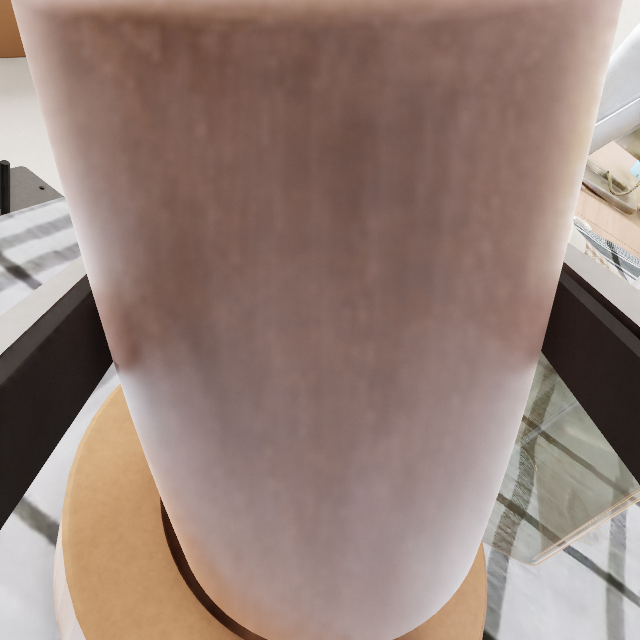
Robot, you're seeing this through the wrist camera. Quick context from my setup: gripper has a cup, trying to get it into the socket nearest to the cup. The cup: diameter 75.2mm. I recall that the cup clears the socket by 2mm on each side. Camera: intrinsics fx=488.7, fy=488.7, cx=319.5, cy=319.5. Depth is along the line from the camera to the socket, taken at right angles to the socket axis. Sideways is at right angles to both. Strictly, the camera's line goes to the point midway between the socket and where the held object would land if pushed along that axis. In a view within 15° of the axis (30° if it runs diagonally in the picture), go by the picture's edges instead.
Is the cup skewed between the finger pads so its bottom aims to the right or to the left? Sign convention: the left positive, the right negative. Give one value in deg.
0
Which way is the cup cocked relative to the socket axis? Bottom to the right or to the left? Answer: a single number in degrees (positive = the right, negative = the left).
20
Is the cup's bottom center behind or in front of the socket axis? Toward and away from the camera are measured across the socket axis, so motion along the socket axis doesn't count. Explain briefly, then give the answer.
Bottom at (329, 476), socket at (304, 492)
Gap along the axis ≈ 19.1 mm
Pushed straight in, it lands at (300, 509)
Its miss has a component of 14.2 px toward the viewer
Scale that way ≈ 3.1 px/mm
Offset = 14.2 / 3.1 = 4.6 mm
=> In front
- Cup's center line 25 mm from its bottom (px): (327, 418)
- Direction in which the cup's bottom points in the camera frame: [0.02, 0.73, 0.68]
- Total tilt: 25°
